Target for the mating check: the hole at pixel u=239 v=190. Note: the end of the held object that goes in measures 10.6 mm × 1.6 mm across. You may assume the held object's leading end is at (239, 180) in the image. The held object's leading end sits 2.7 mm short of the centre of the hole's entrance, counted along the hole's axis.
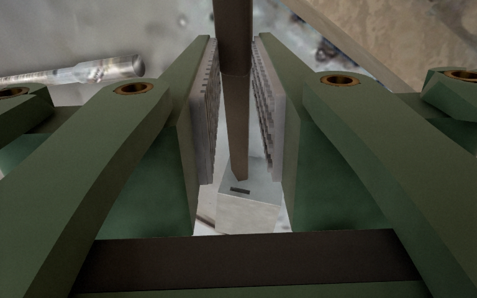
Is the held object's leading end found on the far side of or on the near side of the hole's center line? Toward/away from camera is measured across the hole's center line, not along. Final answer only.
Far side
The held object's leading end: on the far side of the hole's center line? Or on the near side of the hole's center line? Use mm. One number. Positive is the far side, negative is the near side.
5.4
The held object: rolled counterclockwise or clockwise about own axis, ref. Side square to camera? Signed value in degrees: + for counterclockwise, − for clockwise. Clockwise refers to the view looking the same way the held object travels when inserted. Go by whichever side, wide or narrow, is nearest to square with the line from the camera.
-19
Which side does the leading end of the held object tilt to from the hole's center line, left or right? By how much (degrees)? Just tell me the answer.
6° right
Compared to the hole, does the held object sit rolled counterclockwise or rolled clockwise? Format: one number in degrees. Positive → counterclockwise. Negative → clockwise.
-6
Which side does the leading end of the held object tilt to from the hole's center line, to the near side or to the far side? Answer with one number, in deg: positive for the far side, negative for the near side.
5
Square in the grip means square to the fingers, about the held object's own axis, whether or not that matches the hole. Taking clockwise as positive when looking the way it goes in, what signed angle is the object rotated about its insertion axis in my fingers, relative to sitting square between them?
18°
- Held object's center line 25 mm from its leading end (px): (238, 153)
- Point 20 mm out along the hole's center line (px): (243, 167)
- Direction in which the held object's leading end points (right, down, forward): [0.03, 0.69, 0.72]
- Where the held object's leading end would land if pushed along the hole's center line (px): (239, 183)
